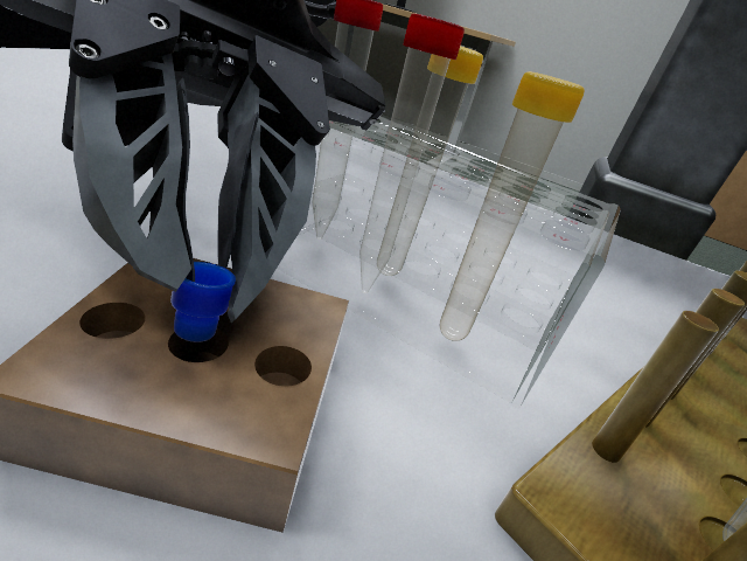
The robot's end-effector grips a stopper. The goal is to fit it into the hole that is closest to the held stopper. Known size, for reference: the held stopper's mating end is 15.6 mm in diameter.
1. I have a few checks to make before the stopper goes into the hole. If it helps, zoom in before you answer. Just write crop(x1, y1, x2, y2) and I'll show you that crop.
crop(130, 230, 290, 390)
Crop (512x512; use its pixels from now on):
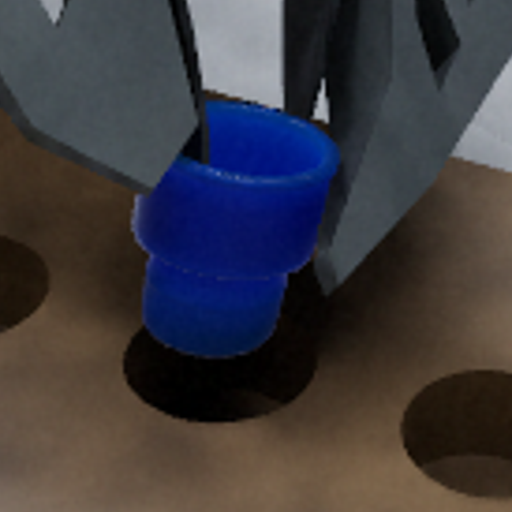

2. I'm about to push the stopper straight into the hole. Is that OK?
No. Swing the stopper's back end 7° to the left and 9° nearer to the camera, pivoting on its lower end. Shift the stopper 1.5 mm to the right and 1.0 mm further from the camera. Then push it straight in.

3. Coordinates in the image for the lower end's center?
[207, 328]

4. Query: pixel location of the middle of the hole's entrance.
[222, 358]

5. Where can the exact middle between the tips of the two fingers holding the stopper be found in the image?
[230, 256]

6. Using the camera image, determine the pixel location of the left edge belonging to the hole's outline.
[122, 359]

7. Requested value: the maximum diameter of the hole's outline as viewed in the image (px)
193

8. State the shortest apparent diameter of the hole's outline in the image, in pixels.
121

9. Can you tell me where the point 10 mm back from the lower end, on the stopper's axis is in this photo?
[225, 234]

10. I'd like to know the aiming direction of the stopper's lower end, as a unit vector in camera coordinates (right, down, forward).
[-0.30, 0.89, 0.34]

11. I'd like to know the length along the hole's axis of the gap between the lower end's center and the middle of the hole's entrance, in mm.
4.6

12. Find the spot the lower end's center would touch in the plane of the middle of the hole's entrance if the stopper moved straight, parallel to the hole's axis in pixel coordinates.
[205, 365]

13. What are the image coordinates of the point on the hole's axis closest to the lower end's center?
[224, 321]
